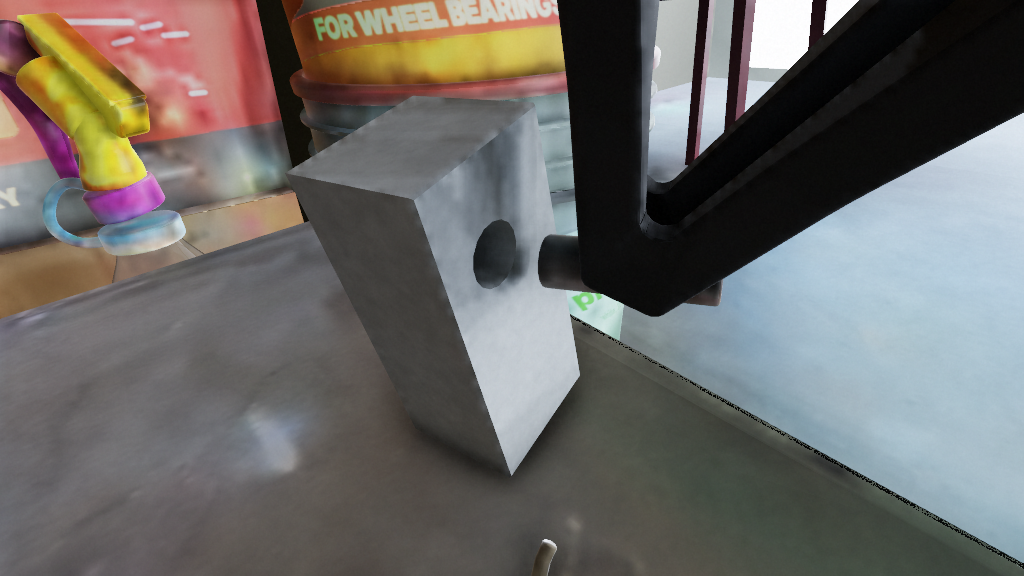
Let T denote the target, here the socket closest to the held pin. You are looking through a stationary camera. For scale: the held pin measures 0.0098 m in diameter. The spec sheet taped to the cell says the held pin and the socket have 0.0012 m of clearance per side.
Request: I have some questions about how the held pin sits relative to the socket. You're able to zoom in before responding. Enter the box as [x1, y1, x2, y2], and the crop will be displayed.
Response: [430, 130, 630, 330]
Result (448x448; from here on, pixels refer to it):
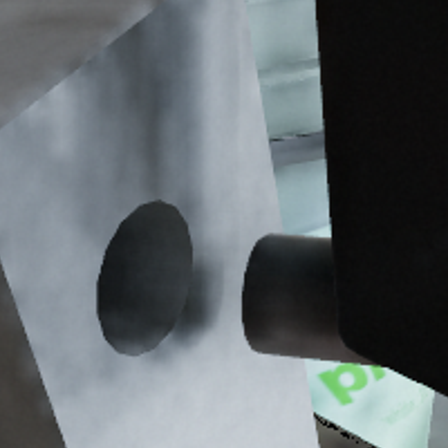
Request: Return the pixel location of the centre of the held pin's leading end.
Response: [257, 293]
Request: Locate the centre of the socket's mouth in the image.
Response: [147, 279]
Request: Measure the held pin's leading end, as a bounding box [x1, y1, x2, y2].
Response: [237, 233, 276, 352]
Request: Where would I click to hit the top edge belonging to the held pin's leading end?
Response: [264, 232]
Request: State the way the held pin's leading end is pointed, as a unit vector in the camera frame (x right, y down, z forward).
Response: [-0.93, -0.10, 0.36]
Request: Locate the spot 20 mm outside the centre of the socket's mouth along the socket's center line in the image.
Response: [377, 337]
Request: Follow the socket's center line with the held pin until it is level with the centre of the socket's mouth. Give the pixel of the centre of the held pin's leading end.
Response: [208, 281]
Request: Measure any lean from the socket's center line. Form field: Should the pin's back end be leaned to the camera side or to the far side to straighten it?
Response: The back end should be leaned 11° to the camera side.
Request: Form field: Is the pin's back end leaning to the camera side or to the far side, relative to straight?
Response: The back end leans 11° to the far side.
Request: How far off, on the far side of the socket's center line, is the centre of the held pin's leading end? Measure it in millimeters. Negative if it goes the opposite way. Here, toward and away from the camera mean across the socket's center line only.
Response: 8.9
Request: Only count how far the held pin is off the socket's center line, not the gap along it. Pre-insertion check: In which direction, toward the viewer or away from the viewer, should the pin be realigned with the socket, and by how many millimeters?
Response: Toward the viewer, 8.9 mm
